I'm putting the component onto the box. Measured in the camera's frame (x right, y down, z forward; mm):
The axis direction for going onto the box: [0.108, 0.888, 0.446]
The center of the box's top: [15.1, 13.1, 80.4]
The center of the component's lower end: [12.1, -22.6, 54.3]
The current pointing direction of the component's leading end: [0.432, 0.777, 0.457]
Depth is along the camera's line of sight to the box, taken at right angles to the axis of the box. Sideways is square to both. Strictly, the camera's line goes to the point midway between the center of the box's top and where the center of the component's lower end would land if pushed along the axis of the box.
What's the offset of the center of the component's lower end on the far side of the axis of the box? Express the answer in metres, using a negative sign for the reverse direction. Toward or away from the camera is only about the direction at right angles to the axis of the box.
-0.007

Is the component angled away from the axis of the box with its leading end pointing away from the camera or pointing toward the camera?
Away

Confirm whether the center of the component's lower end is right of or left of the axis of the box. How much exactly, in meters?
Right, 0.003 m

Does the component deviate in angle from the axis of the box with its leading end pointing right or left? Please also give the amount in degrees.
Right, 19°
